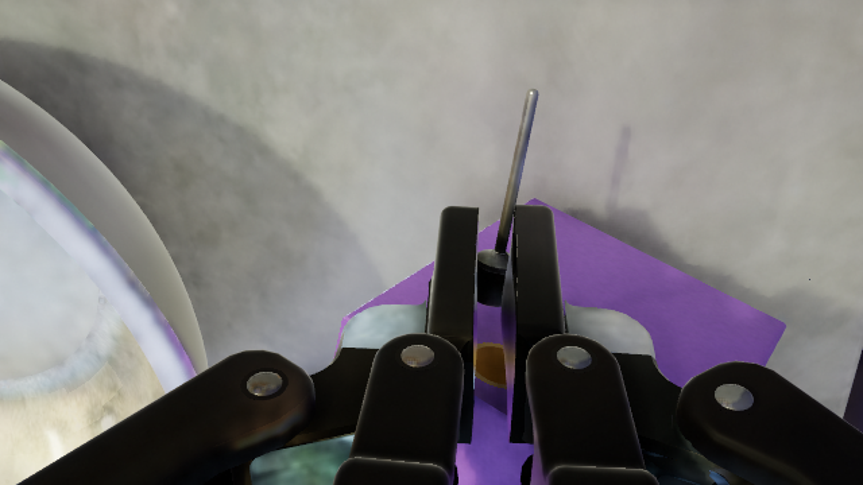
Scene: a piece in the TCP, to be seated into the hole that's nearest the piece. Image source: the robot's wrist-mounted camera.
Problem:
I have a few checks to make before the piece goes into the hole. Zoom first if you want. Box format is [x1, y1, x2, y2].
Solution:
[310, 140, 610, 440]
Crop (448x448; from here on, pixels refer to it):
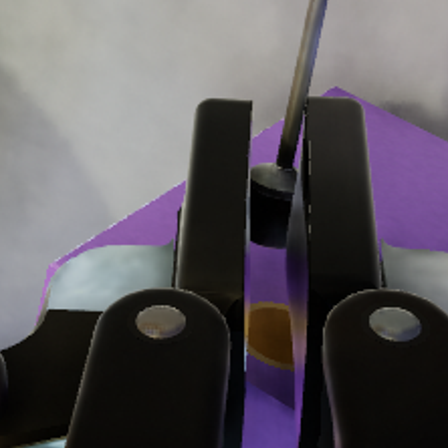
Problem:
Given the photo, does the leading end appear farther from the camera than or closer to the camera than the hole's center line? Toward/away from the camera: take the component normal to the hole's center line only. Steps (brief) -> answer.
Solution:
Leading end at [269, 237], hole at [283, 335]
Gap along the axis ≈ 10.4 mm
Pushed straight in, it lands at [247, 304]
Its miss has a component of 17.4 px farther from the camera
Scale that way ≈ 4.82 px/mm
Offset = 17.4 / 4.82 = 3.6 mm
Answer: farther
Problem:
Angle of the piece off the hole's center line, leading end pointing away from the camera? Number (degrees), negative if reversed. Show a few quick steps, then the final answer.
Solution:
If it were straight, the piece would be seen about 58° from end-on
It's seen about 66° from end-on
Its rear end leans 66 - 58 = 8° farther from the camera, so its leading end points closer to the camera
Answer: -8
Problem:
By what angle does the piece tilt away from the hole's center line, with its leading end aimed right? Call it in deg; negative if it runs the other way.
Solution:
6
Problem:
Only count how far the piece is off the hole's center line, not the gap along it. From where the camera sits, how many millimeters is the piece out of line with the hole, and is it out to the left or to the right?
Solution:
5.4 mm, to the left
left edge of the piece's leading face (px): [240, 230]
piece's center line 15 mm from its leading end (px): [293, 121]
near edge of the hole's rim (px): [275, 361]
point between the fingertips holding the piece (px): [277, 158]
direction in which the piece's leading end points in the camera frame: [-0.16, 0.92, 0.36]
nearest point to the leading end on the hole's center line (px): [307, 267]
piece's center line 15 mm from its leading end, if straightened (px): [304, 131]
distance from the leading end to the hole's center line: 6.5 mm
